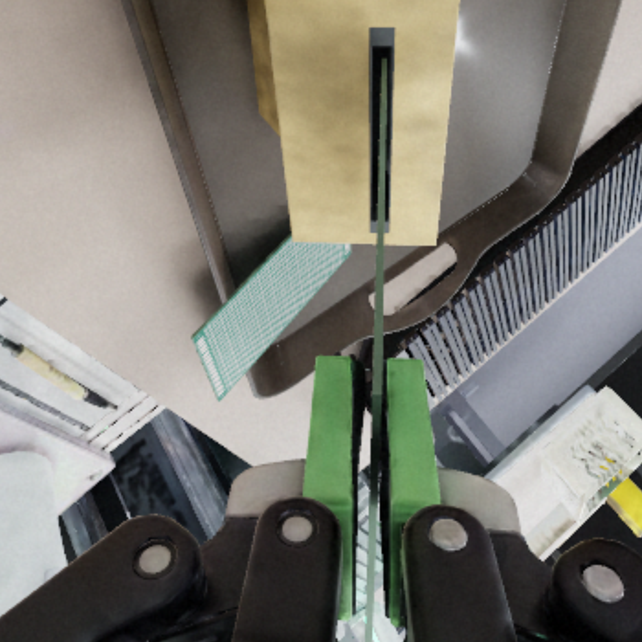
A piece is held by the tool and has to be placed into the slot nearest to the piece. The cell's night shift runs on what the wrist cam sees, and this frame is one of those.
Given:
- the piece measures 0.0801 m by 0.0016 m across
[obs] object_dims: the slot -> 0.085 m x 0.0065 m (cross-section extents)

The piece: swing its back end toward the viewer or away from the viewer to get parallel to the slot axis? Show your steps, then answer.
If it were straight, the piece would be seen about 49° from end-on
It's seen about 35° from end-on
Its back end leans 49 - 35 = 14° toward the viewer, so its leading end points away from the viewer
Answer: Away
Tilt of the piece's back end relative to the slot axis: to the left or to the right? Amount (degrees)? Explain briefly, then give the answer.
Leading end at [381, 166]
50 mm back along its center line: [378, 274]
If it were straight, that would be at [381, 302]
The difference has a component of 2.9 px to the left
At about 3.67 px/mm, that's 2.9 / 3.67 = 0.8 mm
Its back end leans asin(0.8 / 50) = 1° that way, so its leading end points to the right
Answer: Left, 1 degree
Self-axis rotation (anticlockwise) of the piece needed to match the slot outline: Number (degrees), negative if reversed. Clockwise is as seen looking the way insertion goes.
1
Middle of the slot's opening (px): [380, 143]
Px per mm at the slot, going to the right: 3.0
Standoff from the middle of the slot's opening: 9.5 mm
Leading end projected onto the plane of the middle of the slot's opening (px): [381, 145]
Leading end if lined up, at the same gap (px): [380, 164]
